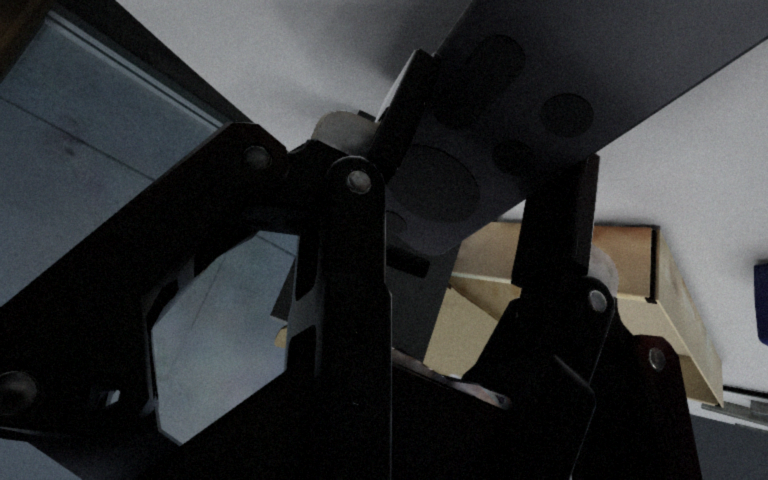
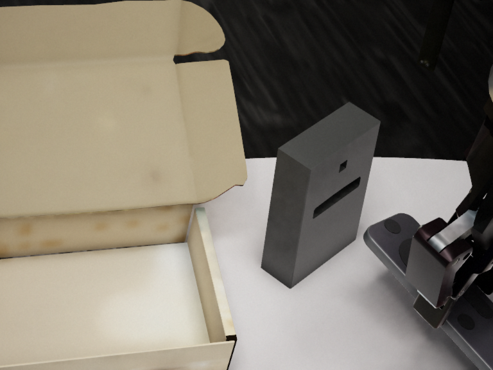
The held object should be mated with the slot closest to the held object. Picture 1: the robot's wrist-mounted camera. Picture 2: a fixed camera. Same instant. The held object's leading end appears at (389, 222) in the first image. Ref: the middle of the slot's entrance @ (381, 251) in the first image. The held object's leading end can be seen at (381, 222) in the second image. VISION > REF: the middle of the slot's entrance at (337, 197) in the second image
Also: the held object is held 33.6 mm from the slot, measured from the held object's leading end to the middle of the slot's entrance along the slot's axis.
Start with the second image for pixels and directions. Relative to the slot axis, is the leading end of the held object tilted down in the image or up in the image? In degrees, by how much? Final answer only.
up, 13°
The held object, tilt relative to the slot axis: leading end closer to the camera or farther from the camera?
closer
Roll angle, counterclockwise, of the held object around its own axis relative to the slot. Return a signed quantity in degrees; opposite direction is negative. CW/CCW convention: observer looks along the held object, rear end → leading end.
-11
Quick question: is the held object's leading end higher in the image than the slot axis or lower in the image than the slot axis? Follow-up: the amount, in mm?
higher, 2.5 mm
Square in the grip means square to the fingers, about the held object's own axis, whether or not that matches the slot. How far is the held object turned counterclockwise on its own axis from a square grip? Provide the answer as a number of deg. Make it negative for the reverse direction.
-11
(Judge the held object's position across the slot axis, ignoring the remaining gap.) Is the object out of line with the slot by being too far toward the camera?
No
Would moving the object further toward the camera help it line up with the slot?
Yes
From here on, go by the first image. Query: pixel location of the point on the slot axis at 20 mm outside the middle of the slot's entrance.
(392, 242)
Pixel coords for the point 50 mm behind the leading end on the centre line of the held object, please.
(455, 157)
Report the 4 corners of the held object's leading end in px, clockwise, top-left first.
(355, 187), (430, 242), (422, 256), (345, 201)
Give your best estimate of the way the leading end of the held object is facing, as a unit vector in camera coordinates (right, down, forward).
[-0.40, 0.37, 0.84]
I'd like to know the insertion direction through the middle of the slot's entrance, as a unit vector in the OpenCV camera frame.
[-0.24, 0.22, 0.95]
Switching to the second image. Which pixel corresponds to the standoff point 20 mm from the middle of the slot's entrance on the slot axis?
(360, 212)
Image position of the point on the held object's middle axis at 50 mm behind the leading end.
(432, 277)
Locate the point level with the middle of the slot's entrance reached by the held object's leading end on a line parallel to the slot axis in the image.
(342, 196)
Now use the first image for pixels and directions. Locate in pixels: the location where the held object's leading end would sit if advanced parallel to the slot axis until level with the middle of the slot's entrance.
(371, 240)
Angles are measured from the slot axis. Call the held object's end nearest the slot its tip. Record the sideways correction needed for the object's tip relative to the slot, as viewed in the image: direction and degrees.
Right, 10°
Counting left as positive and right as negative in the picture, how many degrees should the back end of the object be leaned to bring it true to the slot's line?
10°
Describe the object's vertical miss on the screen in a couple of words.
Too far up
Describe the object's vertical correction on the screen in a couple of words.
Move it down
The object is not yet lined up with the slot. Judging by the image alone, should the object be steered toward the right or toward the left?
Toward the right
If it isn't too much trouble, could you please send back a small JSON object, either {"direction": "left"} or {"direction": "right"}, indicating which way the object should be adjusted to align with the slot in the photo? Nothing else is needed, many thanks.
{"direction": "right"}
